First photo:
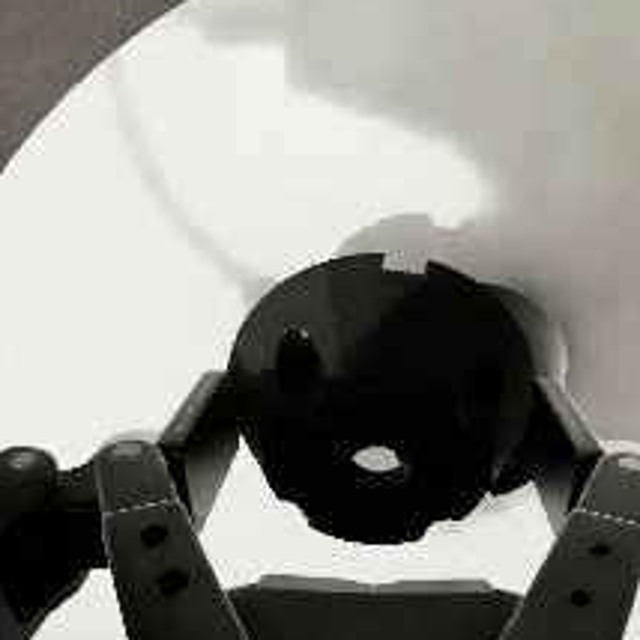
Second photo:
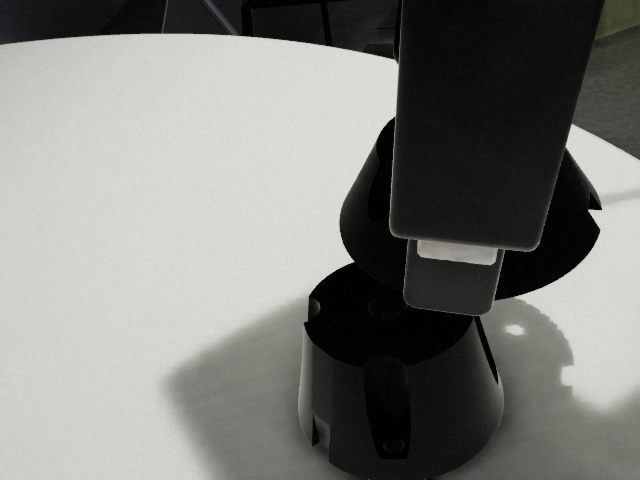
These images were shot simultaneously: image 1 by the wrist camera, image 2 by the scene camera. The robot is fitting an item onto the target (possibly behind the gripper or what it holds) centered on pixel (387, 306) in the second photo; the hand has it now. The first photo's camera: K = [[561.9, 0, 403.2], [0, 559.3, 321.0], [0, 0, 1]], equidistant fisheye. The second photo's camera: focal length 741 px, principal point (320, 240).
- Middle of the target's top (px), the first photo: (477, 437)
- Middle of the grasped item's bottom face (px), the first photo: (380, 401)
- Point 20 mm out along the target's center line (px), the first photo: (479, 487)
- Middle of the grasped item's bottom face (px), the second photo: (466, 210)
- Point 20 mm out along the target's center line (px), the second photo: (380, 248)
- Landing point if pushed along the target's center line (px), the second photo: (467, 251)
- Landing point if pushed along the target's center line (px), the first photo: (386, 368)
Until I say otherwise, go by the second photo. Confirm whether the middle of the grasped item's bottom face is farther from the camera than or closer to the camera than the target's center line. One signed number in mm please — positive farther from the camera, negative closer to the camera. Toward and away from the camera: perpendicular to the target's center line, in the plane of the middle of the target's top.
+22.5
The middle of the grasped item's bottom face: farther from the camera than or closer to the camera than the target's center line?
Farther
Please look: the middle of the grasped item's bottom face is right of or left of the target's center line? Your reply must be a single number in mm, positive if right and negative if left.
+24.0
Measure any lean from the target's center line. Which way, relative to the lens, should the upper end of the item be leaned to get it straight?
Away from the lens
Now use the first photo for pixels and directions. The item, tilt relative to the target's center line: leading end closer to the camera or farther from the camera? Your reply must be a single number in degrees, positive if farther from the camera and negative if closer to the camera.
0
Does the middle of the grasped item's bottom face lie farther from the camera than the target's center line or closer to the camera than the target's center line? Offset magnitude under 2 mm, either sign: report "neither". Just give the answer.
Closer
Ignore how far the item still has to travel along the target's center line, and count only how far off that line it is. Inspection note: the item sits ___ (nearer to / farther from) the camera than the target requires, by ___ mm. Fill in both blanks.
Nearer to, 21.4 mm
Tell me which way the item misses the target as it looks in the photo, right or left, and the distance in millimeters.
Left, 25.0 millimeters
